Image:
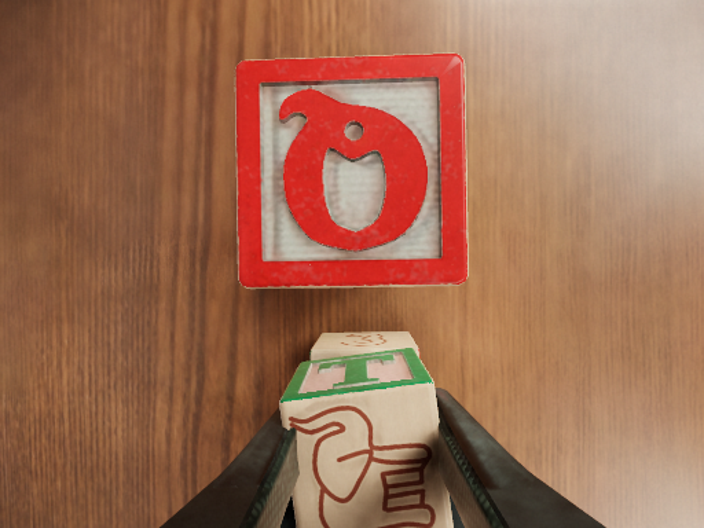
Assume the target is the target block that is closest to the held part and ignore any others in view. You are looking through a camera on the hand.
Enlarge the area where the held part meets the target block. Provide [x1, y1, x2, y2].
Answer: [270, 310, 460, 500]
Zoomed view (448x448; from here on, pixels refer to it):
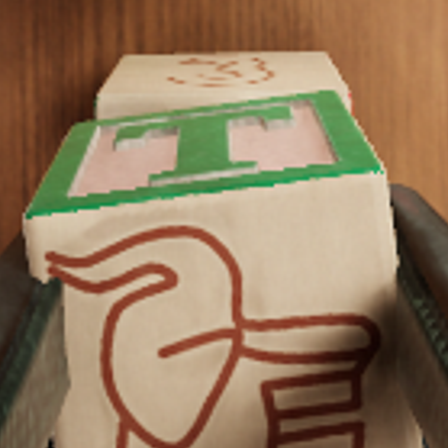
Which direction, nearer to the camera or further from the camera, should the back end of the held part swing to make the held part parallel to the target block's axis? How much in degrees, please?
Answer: Nearer, 1°
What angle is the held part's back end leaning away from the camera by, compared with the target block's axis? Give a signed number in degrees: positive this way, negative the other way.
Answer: 1
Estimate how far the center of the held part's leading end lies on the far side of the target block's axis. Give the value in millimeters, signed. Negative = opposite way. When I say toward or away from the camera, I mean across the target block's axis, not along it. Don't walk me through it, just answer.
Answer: -0.1
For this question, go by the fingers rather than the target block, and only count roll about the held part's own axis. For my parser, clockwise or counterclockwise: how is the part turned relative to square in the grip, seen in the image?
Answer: counterclockwise
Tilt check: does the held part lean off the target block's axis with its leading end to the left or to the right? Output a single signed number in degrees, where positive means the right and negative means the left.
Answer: -1
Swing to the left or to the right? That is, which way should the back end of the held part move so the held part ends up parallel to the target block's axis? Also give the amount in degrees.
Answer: Left, 1°
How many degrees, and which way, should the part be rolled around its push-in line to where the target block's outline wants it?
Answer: 6° clockwise.
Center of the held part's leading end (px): [222, 239]
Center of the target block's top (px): [225, 221]
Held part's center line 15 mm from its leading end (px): [224, 298]
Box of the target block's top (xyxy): [91, 91, 360, 351]
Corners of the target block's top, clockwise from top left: [91, 95], [353, 91], [360, 349], [98, 351]
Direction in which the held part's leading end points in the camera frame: [0.01, -0.02, 1.00]
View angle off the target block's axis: 19°
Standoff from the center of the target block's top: 6.0 mm
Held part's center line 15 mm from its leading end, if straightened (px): [220, 295]
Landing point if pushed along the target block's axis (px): [222, 220]
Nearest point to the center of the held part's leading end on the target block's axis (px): [225, 240]
